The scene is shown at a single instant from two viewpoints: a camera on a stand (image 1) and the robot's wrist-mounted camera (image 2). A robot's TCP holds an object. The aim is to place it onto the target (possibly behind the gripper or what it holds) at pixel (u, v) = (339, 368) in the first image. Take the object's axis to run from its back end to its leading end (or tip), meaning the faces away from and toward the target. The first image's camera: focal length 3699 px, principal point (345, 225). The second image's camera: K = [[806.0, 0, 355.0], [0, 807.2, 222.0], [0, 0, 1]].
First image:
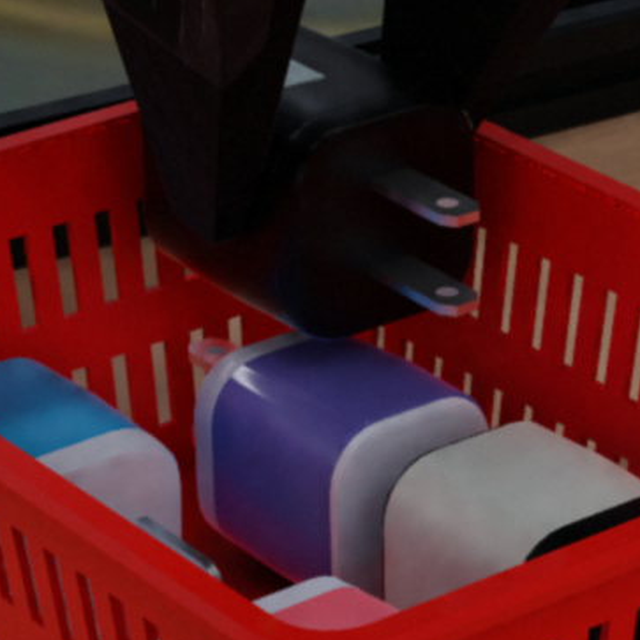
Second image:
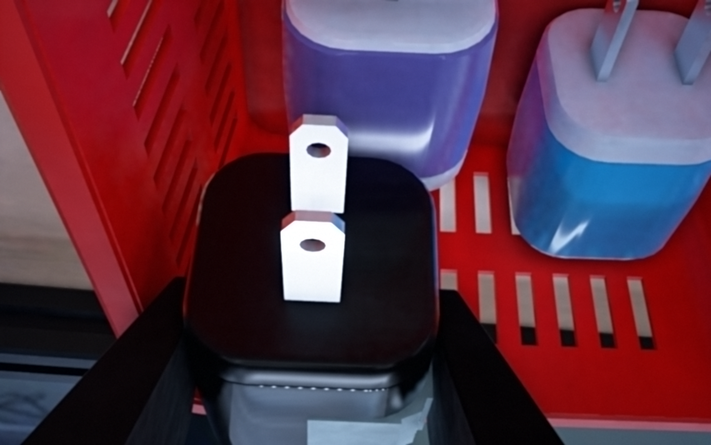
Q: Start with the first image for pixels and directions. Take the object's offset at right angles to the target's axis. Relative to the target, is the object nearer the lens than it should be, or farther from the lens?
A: Farther
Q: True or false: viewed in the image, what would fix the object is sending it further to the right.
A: True
